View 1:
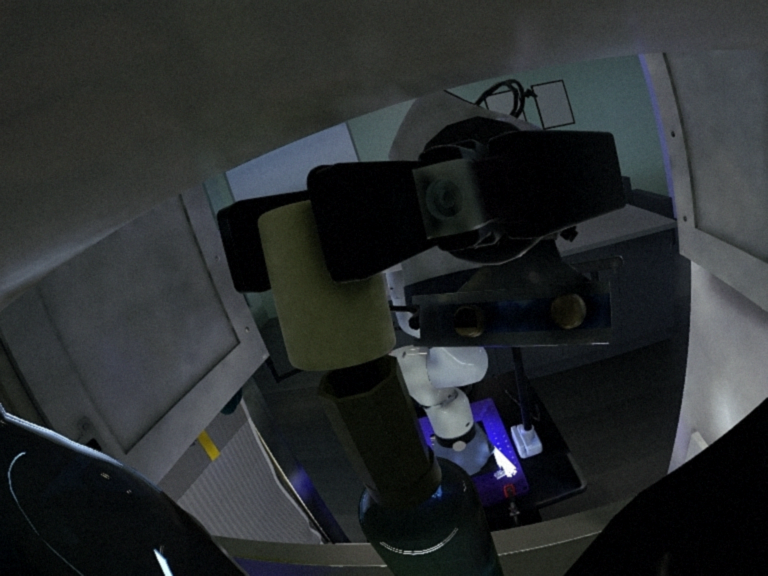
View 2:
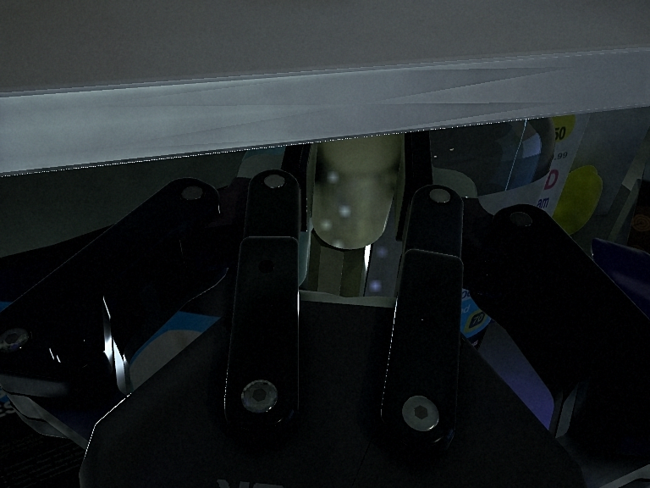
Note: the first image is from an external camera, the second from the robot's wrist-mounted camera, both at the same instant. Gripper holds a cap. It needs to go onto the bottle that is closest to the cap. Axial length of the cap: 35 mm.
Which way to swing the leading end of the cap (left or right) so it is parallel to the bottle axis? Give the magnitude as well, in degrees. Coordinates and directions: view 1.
10 deg right
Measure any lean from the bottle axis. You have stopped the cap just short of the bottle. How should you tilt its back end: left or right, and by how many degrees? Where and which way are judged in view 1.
Left, 10°
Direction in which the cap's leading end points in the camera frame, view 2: [-0.04, 0.60, 0.80]
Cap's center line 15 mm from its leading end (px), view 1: (331, 291)
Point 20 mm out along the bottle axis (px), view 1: (327, 298)
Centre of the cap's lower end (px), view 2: (348, 220)
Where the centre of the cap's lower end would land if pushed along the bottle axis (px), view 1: (351, 373)
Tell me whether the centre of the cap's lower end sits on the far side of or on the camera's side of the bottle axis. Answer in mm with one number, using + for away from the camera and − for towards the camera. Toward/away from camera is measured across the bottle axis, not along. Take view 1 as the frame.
2
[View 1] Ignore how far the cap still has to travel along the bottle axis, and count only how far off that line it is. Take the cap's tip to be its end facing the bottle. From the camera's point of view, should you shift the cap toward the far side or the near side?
The near side
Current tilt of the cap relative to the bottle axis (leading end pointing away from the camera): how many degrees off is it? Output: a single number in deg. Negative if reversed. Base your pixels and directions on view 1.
-10
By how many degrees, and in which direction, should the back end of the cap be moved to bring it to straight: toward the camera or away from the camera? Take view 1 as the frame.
10°, toward the camera
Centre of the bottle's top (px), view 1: (357, 374)
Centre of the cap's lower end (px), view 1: (343, 354)
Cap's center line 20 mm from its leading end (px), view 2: (354, 179)
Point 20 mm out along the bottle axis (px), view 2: (346, 182)
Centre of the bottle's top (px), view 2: (341, 232)
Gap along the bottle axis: 5 mm
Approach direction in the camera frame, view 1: [0.30, 0.91, 0.29]
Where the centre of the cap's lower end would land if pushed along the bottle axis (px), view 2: (347, 233)
